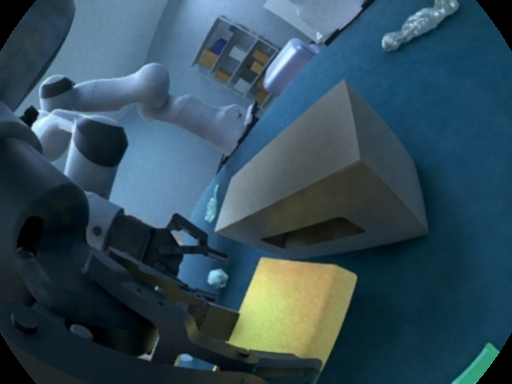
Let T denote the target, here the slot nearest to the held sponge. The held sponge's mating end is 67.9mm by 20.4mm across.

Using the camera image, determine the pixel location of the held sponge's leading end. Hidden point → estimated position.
(302, 265)
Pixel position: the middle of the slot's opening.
(305, 237)
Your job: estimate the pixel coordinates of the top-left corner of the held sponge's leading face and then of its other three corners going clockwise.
(260, 256), (335, 263), (359, 274), (282, 265)
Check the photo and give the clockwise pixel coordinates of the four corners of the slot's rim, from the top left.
(258, 239), (340, 215), (367, 231), (284, 249)
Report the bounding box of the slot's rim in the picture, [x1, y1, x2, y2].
[258, 215, 367, 249]
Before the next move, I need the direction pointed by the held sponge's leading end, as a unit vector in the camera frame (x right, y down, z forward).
[0.35, -0.85, 0.40]
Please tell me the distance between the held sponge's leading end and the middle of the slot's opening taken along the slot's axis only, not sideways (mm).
17.4 mm
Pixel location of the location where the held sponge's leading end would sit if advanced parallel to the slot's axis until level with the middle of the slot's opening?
(306, 237)
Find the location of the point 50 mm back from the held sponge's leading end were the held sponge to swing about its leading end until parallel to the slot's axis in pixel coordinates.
(285, 348)
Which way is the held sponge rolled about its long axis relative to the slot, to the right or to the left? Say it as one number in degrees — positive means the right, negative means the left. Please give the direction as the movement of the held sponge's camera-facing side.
0
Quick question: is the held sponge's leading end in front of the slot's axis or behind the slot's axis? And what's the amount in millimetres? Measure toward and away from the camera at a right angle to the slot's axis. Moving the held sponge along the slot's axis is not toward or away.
0.0 mm
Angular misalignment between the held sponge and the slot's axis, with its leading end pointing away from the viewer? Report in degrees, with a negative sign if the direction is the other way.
-3
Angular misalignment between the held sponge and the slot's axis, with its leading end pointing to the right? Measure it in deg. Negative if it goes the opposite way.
9
